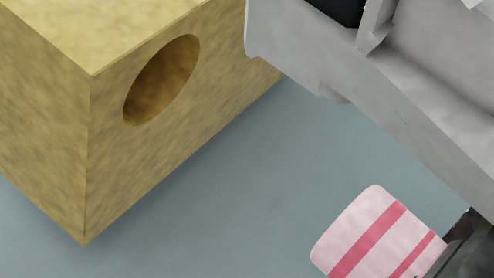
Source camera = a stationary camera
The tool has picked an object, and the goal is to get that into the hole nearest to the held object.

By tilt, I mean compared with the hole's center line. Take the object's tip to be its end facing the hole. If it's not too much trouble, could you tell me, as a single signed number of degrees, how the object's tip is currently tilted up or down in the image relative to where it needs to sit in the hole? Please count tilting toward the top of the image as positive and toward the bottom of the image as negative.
+4°
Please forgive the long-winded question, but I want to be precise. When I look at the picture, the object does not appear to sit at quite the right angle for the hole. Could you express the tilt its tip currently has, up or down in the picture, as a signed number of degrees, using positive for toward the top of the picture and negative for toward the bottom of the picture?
+4°
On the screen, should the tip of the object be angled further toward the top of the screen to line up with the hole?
No
